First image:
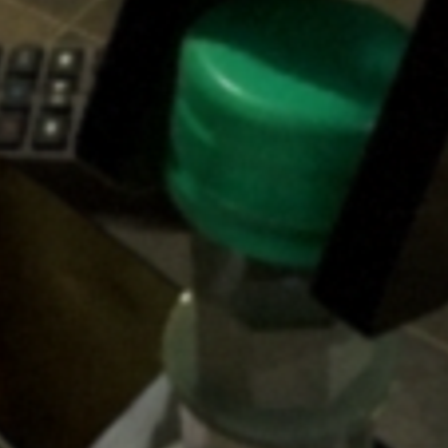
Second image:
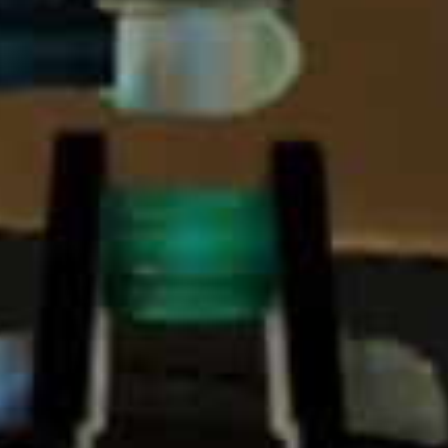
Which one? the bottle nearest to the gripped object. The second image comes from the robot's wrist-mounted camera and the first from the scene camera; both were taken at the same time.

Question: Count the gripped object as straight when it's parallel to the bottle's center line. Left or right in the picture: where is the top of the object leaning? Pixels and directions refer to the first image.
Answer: Right

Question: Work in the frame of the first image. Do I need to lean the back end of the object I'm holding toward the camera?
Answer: Yes.
